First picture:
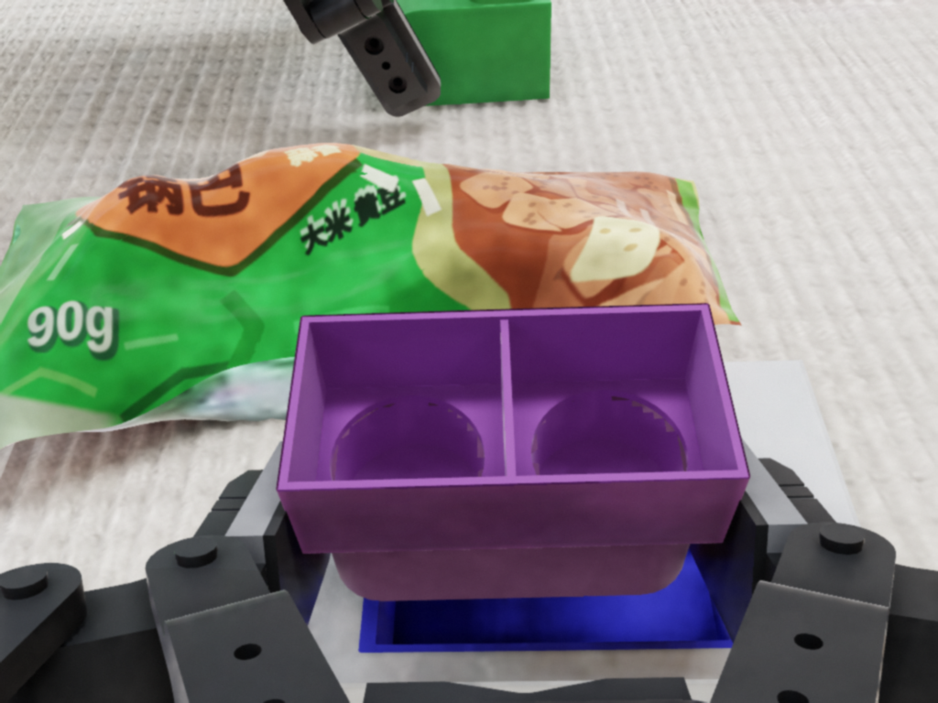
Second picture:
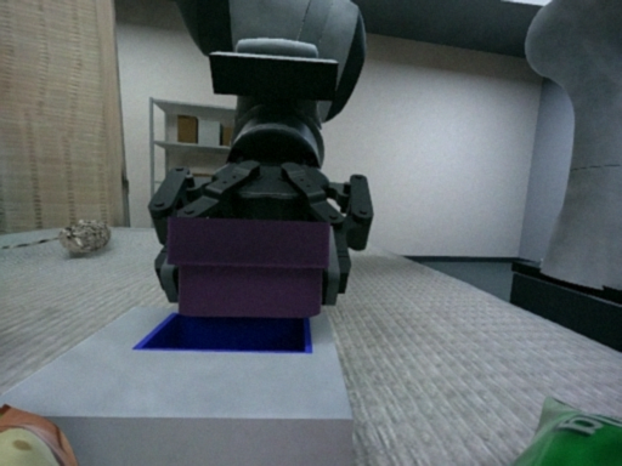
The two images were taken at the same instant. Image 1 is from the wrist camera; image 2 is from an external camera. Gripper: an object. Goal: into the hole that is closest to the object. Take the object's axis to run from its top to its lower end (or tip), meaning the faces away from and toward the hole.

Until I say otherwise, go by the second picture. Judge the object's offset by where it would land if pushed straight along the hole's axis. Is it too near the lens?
Yes
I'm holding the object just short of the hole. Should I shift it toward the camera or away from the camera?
I should shift it away from the camera.
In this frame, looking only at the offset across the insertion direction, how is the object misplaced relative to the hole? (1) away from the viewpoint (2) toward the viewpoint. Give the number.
2
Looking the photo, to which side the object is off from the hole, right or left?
Right
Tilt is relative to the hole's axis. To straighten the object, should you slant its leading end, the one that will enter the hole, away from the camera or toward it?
away
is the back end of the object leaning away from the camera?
yes
